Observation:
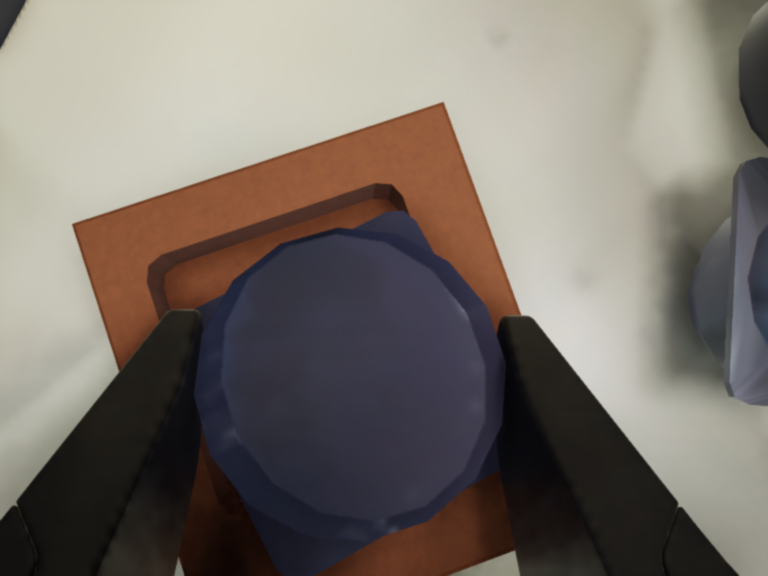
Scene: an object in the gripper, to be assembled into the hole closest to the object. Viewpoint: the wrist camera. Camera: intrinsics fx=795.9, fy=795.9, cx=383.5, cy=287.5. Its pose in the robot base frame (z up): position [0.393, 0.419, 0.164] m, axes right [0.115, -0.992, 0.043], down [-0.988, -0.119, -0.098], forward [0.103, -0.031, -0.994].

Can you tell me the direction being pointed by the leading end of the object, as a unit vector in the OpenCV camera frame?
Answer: [-0.07, 0.18, 0.98]
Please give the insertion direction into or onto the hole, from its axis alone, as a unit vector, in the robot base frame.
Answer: [0.00, 0.00, -1.00]
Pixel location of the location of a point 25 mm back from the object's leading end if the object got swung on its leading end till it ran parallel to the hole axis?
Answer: (348, 393)
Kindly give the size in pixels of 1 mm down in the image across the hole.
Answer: 6.2
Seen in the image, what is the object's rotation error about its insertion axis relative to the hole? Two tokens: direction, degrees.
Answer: anticlockwise 9
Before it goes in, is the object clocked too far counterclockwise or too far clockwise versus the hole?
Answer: counterclockwise
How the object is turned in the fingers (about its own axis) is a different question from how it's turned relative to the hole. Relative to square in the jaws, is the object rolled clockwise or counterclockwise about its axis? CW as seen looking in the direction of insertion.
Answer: Counterclockwise
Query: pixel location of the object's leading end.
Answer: (349, 387)
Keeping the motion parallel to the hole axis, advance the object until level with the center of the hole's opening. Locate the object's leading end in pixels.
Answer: (349, 387)
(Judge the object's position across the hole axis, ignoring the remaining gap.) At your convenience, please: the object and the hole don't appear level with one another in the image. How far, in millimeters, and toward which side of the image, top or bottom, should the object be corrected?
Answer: Toward the top, 6.6 mm
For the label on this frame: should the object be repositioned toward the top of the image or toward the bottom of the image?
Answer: Top
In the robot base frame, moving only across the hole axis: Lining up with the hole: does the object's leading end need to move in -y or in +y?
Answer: +y
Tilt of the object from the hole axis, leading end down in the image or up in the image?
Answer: Down
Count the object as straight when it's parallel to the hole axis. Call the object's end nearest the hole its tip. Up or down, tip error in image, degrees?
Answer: Down 5°
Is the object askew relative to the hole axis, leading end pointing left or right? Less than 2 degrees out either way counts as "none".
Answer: none
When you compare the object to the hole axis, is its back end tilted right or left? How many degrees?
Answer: Right, 1 degree
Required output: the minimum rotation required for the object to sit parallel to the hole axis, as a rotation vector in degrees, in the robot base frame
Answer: [-1, -5, 0]
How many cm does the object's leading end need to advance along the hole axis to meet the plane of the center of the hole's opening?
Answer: Hard to tell when looking along the axis: probably 0.10 to 1.50 cm. A look from the side would settle it.
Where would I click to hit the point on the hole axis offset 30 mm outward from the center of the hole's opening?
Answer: (301, 339)
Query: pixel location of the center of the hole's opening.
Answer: (312, 345)
